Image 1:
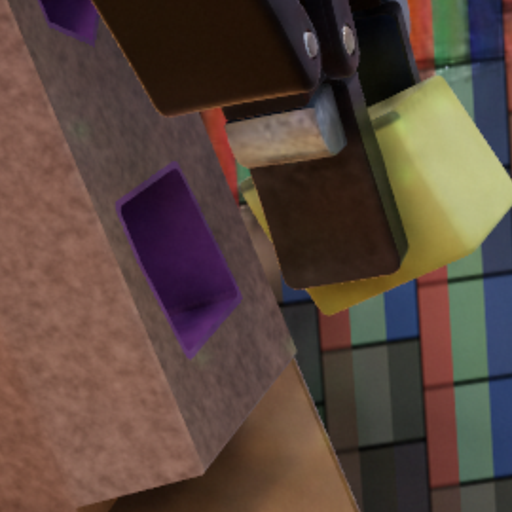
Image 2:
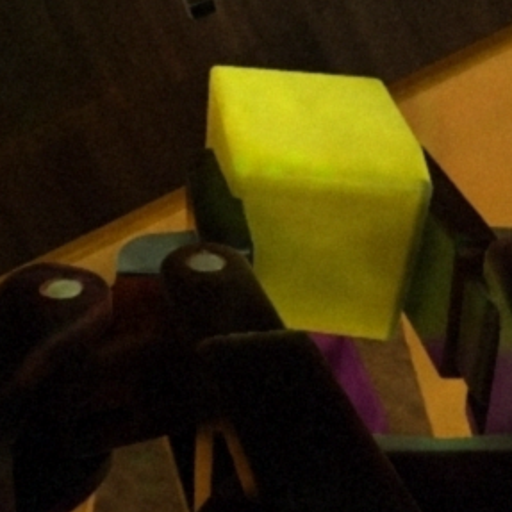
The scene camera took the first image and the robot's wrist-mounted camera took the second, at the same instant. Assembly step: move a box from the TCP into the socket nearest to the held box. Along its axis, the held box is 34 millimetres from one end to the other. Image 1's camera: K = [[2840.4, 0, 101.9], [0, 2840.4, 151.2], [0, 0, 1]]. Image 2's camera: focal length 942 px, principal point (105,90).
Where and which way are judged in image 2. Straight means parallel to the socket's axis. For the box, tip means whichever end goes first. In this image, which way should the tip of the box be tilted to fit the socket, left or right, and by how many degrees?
Right, 3 degrees
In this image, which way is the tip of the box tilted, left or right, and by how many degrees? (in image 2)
Left, 3 degrees
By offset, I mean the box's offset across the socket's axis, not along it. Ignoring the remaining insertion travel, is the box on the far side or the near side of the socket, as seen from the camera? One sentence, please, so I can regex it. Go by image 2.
It is on the far side.
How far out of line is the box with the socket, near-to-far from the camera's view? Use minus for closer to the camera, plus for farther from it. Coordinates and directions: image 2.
+1.8 mm
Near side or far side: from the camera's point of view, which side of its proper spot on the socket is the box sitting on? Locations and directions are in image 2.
Far side
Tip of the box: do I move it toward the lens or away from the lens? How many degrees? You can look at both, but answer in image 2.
Toward the lens, 8°
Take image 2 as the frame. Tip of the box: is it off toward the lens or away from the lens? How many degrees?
Away from the lens, 8°
